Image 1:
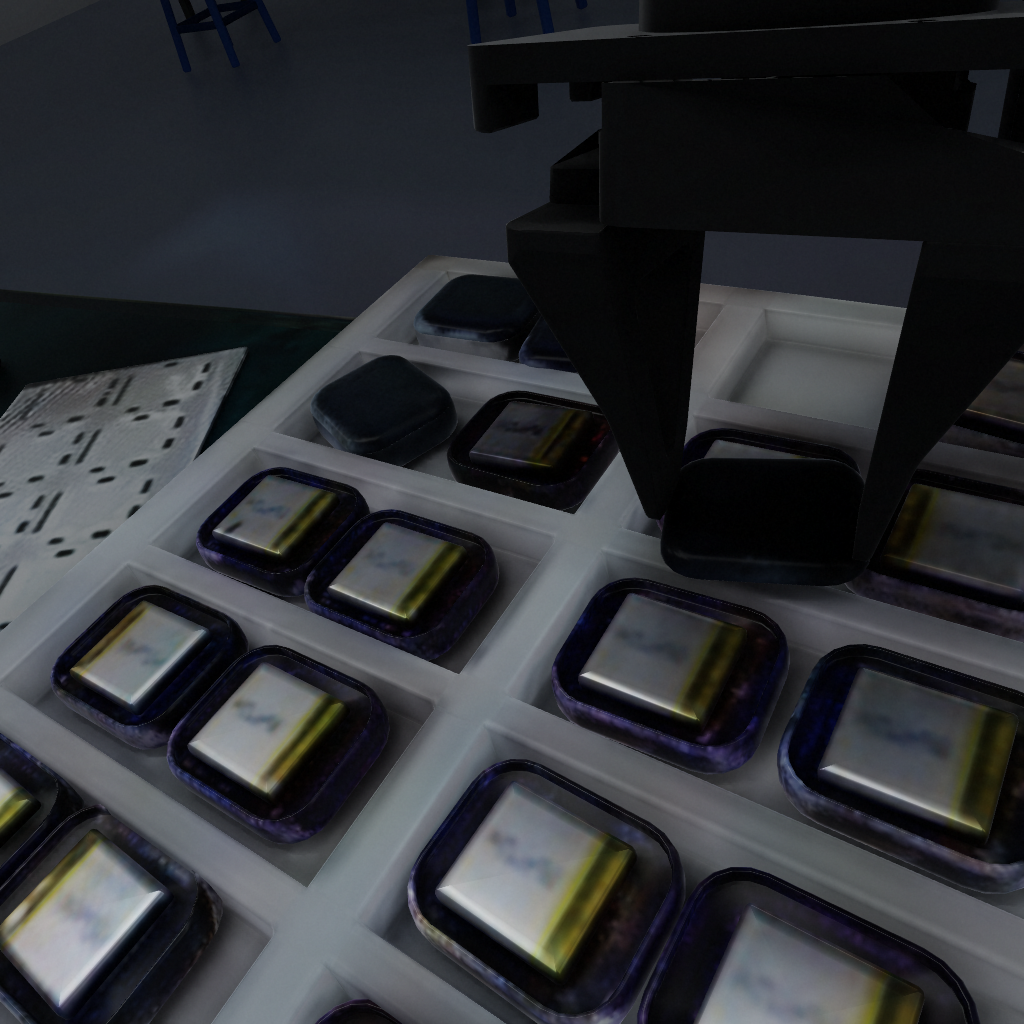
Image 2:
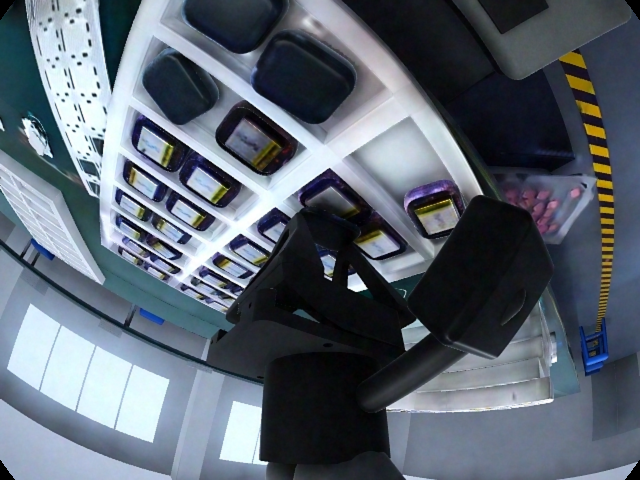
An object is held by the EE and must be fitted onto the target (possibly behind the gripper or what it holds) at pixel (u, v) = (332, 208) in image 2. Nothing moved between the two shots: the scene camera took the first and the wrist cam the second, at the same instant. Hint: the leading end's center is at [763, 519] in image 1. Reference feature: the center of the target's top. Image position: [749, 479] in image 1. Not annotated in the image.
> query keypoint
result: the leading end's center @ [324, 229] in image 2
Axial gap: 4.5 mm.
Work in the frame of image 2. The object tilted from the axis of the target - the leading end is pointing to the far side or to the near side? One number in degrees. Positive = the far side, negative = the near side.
-2
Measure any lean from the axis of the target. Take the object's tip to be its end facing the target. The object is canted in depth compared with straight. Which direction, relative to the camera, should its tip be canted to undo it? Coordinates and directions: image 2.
Away from the camera
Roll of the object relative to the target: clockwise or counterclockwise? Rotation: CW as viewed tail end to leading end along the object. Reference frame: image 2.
counterclockwise
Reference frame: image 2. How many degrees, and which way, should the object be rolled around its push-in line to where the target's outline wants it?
18° clockwise.
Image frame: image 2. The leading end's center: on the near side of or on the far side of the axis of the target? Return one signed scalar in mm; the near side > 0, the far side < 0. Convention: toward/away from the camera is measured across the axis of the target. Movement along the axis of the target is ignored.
-19.0
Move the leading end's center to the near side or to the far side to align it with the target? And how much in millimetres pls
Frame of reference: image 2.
near side, 19.0 mm
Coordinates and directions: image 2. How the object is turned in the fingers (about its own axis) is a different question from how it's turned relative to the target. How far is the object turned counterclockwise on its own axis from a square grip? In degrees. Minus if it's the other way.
+11
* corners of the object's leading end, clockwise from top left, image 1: [673, 461], [866, 463], [872, 589], [654, 577]
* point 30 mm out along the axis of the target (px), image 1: [746, 384]
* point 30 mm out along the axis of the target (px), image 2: [324, 244]
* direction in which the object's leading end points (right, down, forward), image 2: [0.18, -0.82, 0.55]
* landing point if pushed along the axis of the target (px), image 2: [325, 224]
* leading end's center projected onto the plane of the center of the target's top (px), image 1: [763, 532]
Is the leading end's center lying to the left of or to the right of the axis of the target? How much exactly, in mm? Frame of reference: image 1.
right, 3.1 mm
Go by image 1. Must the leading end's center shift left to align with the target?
yes
